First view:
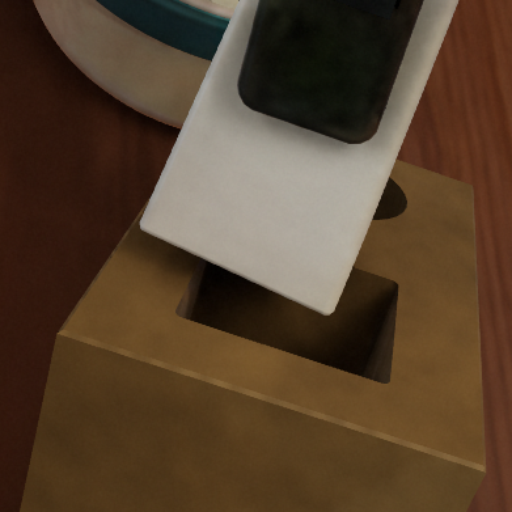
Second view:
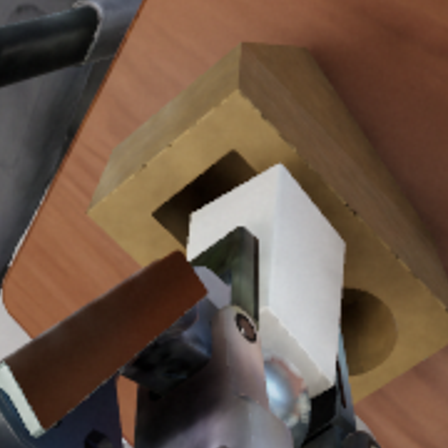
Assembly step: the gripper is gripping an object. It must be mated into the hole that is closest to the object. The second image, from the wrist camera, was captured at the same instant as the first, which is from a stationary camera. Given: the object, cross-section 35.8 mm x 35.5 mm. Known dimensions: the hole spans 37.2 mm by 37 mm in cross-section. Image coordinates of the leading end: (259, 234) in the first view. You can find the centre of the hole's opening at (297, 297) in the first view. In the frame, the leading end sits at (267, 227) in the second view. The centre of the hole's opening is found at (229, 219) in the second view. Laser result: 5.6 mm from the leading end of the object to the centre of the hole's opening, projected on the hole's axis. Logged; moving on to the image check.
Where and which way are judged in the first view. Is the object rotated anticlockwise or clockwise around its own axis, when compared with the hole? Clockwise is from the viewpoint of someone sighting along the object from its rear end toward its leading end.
Clockwise
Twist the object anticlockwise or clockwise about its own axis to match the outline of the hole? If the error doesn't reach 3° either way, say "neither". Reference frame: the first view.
Anticlockwise
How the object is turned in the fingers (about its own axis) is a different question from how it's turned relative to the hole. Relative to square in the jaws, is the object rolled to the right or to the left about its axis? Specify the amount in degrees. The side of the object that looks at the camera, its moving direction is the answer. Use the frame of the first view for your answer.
5° left
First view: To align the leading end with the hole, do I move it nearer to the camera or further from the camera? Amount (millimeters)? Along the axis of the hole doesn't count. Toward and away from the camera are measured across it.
7.6 mm nearer
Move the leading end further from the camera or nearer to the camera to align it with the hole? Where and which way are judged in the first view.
Nearer
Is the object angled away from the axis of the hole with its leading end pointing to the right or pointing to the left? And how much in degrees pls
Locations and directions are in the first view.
4° left
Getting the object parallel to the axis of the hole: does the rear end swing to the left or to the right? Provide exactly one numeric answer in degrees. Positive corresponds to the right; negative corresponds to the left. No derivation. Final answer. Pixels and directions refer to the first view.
-4
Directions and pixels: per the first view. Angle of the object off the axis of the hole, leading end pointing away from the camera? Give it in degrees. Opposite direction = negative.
0
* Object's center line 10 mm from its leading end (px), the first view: (278, 188)
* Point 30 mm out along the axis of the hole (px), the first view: (349, 146)
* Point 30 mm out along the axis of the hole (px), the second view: (225, 278)
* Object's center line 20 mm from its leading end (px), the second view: (264, 269)
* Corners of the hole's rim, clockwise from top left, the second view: (150, 213), (233, 147), (309, 225), (225, 287)
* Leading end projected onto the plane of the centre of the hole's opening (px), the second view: (267, 218)
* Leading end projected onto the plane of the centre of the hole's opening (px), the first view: (251, 261)
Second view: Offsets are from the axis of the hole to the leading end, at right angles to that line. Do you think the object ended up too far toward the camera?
Yes
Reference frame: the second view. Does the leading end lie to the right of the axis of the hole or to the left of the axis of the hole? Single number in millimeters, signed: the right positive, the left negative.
12.4
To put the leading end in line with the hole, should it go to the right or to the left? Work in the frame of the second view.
Left
